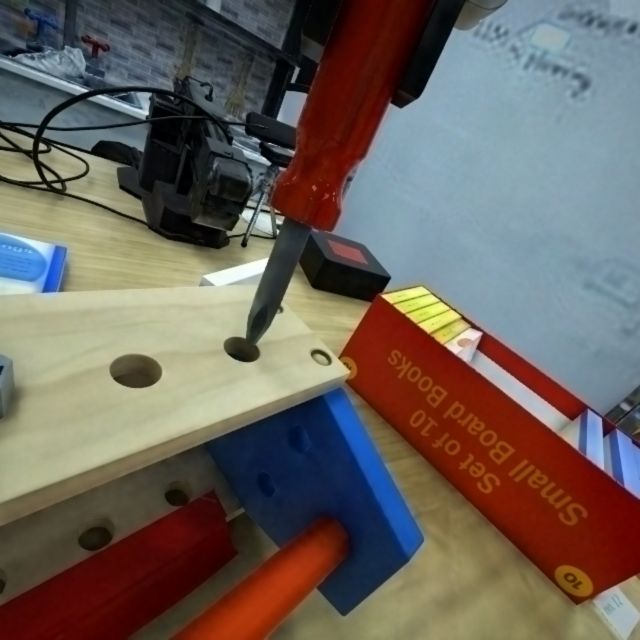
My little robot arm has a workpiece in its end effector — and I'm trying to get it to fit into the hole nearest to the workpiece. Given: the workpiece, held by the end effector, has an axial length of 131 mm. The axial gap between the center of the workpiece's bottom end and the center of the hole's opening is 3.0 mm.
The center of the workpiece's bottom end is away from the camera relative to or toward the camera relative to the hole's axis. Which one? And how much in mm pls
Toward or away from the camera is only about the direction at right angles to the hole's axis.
1.5 mm away

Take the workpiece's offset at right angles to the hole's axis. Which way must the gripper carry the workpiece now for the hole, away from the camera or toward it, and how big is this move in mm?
Toward the camera, 1.5 mm.

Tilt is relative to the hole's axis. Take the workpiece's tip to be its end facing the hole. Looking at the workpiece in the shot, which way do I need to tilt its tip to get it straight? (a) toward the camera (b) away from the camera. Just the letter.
b

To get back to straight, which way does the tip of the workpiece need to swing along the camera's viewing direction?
Away from the camera
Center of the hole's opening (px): (242, 348)
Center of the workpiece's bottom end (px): (250, 343)
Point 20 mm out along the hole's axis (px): (259, 309)
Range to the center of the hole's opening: 14.7 cm
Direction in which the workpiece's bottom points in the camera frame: [-0.40, 0.85, 0.34]
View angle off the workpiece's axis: 62°
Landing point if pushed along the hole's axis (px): (247, 348)
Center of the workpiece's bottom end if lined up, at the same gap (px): (244, 343)
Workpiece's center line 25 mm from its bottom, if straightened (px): (272, 292)
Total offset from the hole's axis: 2.5 mm
